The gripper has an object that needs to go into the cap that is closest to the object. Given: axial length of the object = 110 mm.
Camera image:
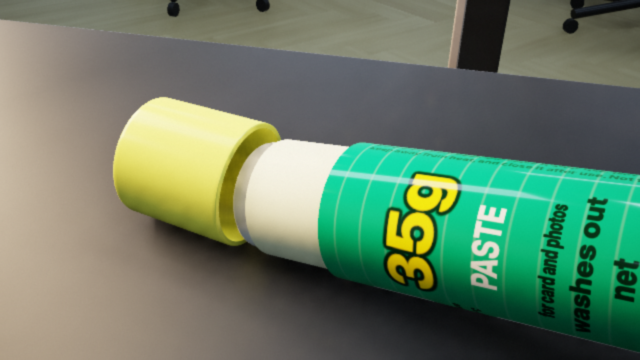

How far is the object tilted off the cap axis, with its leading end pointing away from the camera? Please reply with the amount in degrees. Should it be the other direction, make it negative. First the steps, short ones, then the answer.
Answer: If it were straight, the object would be seen about 64° from end-on
It's seen about 53° from end-on
Its rear end leans 64 - 53 = 11° nearer to the camera, so its leading end points further from the camera
Answer: 11
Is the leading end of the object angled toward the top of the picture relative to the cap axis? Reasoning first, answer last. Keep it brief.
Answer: Leading end at (266, 194)
50 mm back along its center line: (467, 231)
If it were straight, that would be at (473, 258)
The difference has a component of 24.2 px toward the top of the picture
At about 4.97 px/mm, that's 24.2 / 4.97 = 4.9 mm
Its rear end leans asin(4.9 / 50) = 6° that way, so its leading end points toward the bottom of the picture
Answer: No
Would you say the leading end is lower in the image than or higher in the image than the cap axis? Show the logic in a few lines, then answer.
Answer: Leading end at (266, 194), cap at (252, 185)
Gap along the axis ≈ 3.7 mm
Pushed straight in, it lands at (252, 190)
Its miss has a component of 4.7 px toward the bottom of the picture
Scale that way ≈ 4.22 px/mm
Offset = 4.7 / 4.22 = 1.1 mm
Answer: Lower
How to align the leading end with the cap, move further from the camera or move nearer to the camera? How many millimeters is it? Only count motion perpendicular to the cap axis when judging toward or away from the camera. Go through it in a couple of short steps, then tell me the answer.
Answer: Leading end at (266, 194), cap at (252, 185)
Gap along the axis ≈ 3.7 mm
Pushed straight in, it lands at (252, 190)
Its miss has a component of 2.1 px further from the camera
Scale that way ≈ 1.93 px/mm
Offset = 2.1 / 1.93 = 1.1 mm
Answer: Nearer, 1.1 mm
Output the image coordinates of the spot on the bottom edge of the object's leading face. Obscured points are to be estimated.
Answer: (254, 246)
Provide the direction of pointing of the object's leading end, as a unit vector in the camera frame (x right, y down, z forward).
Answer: [-0.83, -0.13, 0.54]
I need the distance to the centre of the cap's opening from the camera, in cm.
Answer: 15.7 cm
